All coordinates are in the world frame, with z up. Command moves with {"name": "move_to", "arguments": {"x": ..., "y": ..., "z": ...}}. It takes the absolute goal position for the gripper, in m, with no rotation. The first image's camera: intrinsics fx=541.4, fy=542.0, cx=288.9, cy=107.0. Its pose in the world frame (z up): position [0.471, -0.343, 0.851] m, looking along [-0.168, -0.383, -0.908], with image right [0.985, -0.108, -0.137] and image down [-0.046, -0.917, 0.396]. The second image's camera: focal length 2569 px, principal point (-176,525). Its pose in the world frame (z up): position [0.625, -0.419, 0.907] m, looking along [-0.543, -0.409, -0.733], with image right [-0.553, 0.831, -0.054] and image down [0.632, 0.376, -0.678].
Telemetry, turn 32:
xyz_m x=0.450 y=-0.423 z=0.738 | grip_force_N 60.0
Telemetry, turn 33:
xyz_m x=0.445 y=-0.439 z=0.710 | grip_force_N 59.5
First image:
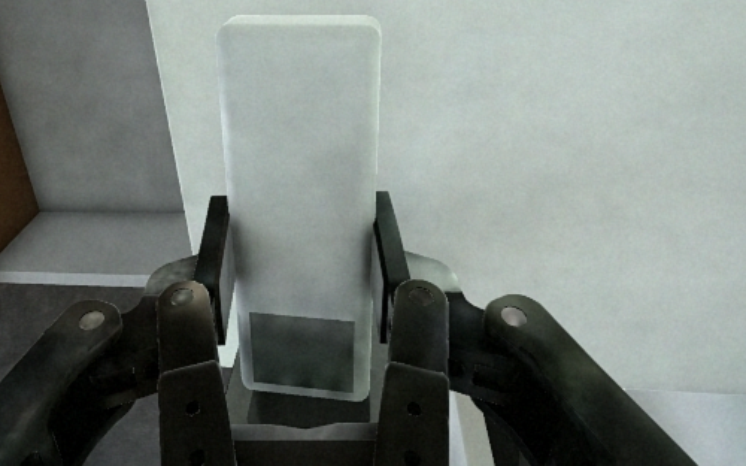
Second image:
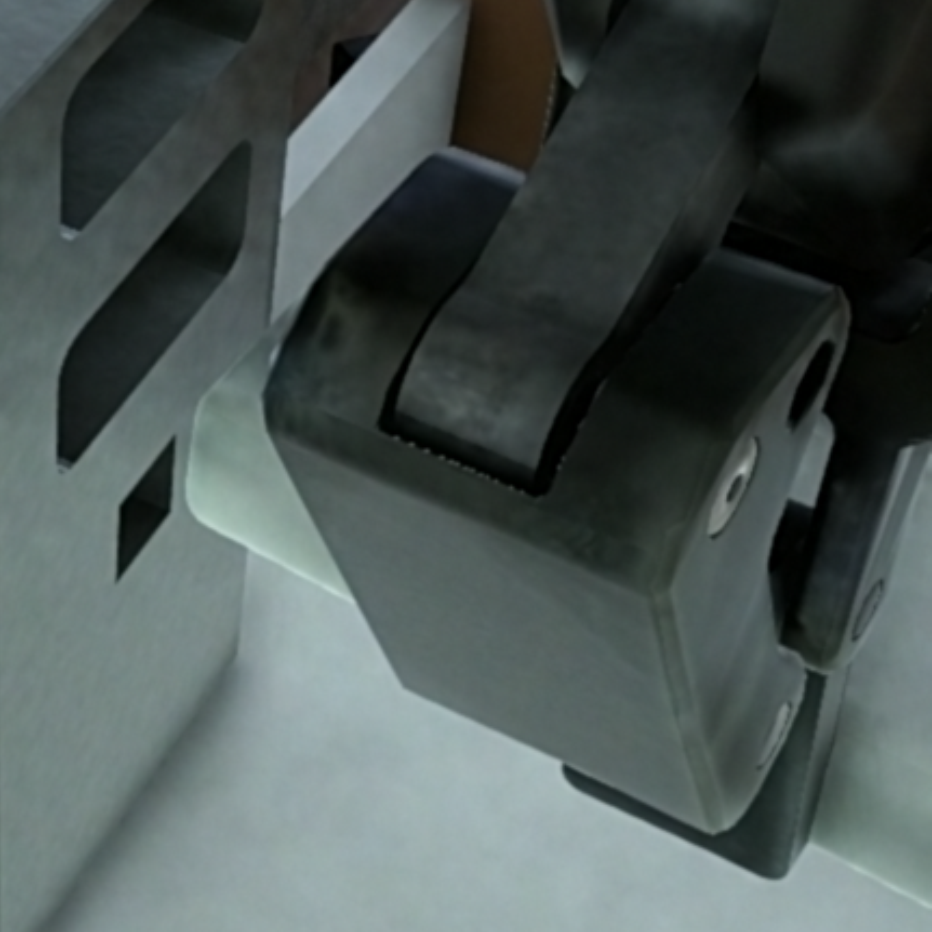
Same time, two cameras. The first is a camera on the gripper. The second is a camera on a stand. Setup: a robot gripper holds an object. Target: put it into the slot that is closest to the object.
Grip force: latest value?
59.5 N
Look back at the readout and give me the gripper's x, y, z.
x=0.445 y=-0.439 z=0.710
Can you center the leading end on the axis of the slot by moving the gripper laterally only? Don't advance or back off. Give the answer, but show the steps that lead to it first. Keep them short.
Now at x=0.445 y=-0.439 z=0.710
Move by x=-0.001 y=0.000 z=-0.002
x: 0.445 - 0.001 = 0.444
y: -0.439 + 0.000 = -0.439
z: 0.710 - 0.002 = 0.708
So: {"name": "move_to", "arguments": {"x": 0.444, "y": -0.439, "z": 0.708}}
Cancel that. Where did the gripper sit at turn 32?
x=0.450 y=-0.423 z=0.738
